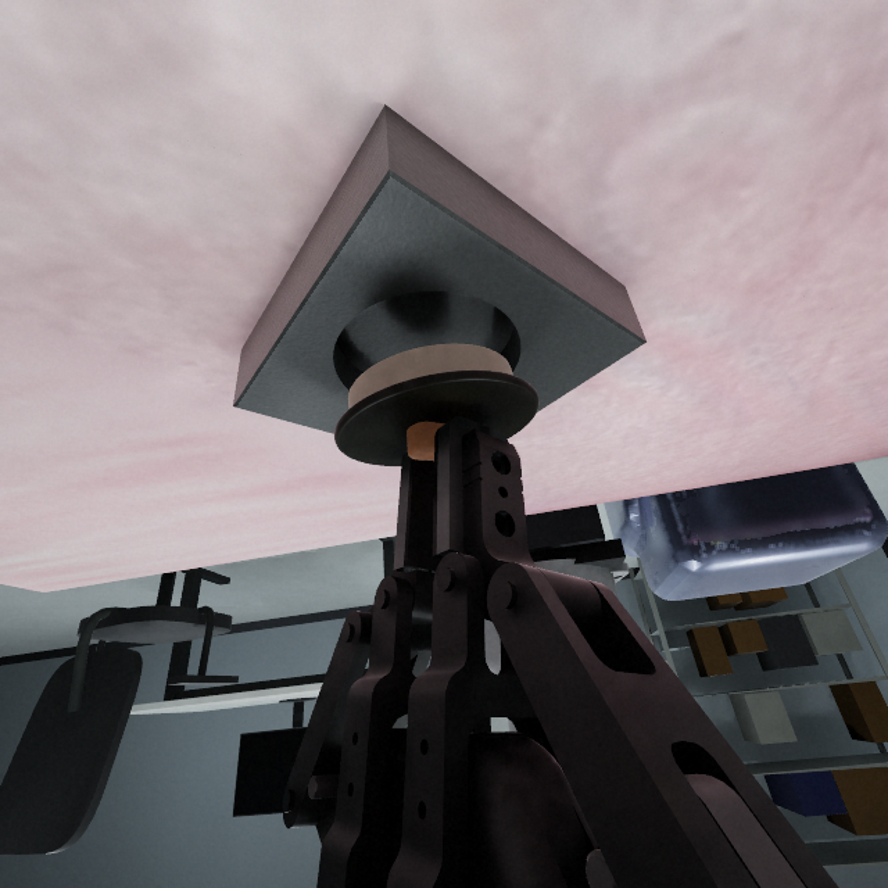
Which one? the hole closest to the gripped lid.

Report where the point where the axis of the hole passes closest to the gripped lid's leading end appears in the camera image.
x=432, y=402
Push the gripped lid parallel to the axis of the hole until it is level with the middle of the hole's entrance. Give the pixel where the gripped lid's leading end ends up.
x=426, y=348
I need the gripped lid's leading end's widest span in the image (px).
165 px
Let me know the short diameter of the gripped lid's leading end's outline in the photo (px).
77 px
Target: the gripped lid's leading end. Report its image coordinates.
x=430, y=389
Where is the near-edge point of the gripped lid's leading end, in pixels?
x=427, y=344
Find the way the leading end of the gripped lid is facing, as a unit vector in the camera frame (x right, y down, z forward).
[-0.19, -0.92, 0.35]
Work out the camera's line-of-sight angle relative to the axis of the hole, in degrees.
51°
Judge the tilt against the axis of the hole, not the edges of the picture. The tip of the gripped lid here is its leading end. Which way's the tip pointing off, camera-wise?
Toward the camera.
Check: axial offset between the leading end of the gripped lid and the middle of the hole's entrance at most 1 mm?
no
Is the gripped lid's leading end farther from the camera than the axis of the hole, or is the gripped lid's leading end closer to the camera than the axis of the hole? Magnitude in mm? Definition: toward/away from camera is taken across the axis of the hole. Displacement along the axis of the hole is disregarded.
closer, 7.0 mm
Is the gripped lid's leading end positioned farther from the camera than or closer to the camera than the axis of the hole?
closer
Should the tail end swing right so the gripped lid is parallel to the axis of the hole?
no
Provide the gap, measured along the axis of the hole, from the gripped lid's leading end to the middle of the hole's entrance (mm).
15.8 mm
